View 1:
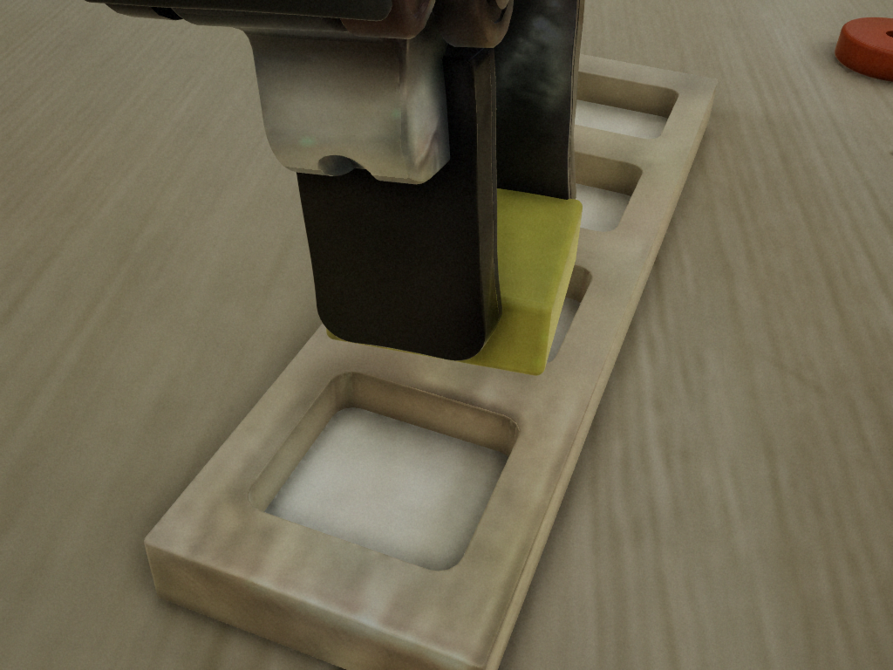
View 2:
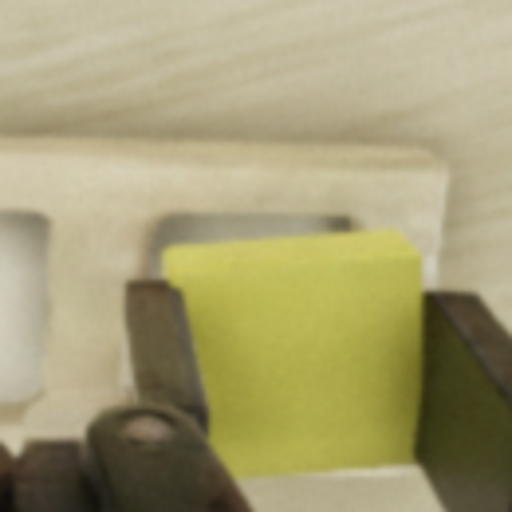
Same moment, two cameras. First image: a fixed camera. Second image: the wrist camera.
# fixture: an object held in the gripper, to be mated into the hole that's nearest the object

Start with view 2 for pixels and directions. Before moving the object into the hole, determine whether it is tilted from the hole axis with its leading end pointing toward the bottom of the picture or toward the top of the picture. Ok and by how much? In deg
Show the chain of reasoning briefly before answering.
Leading end at (283, 339)
10 mm back along its center line: (299, 369)
If it were straight, that would be at (304, 366)
The difference has a component of 2.1 px toward the bottom of the picture
At about 7.39 px/mm, that's 2.1 / 7.39 = 0.3 mm
Its back end leans asin(0.3 / 10) = 2° that way, so its leading end points toward the top of the picture
Final answer: 2 degrees up
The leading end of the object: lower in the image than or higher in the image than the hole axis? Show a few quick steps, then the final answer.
Leading end at (283, 339), hole at (254, 321)
Gap along the axis ≈ 32.5 mm
Pushed straight in, it lands at (229, 269)
Its miss has a component of 53.4 px toward the top of the picture
Scale that way ≈ 5.94 px/mm
Offset = 53.4 / 5.94 = 9.0 mm
Final answer: higher
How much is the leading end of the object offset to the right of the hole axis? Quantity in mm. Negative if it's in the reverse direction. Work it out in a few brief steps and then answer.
Leading end at (283, 339), hole at (254, 321)
Gap along the axis ≈ 32.5 mm
Pushed straight in, it lands at (229, 269)
Its miss has a component of 26.9 px to the left
Scale that way ≈ 6.11 px/mm
Offset = 26.9 / 6.11 = 4.4 mm
Final answer: -4.4
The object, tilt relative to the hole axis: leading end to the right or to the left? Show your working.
Leading end at (283, 339)
10 mm back along its center line: (299, 369)
If it were straight, that would be at (304, 366)
The difference has a component of 5.7 px to the left
At about 7.67 px/mm, that's 5.7 / 7.67 = 0.7 mm
Its back end leans asin(0.7 / 10) = 4° that way, so its leading end points to the right
Final answer: right
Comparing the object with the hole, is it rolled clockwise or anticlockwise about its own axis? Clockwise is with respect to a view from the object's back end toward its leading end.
anticlockwise
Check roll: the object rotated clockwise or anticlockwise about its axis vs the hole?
anticlockwise
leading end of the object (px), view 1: (459, 299)
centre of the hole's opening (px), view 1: (390, 459)
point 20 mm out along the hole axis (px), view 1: (390, 368)
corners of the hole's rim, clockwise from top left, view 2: (152, 211), (372, 215), (350, 426), (139, 425)
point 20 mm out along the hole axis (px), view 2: (288, 367)
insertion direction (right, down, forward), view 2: [-0.10, -0.23, 0.97]
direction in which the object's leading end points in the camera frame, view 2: [-0.03, -0.25, 0.97]
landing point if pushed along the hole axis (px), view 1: (450, 455)
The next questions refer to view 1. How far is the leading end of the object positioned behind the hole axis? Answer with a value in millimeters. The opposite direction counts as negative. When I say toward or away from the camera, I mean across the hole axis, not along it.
1.2
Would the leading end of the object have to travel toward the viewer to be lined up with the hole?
yes
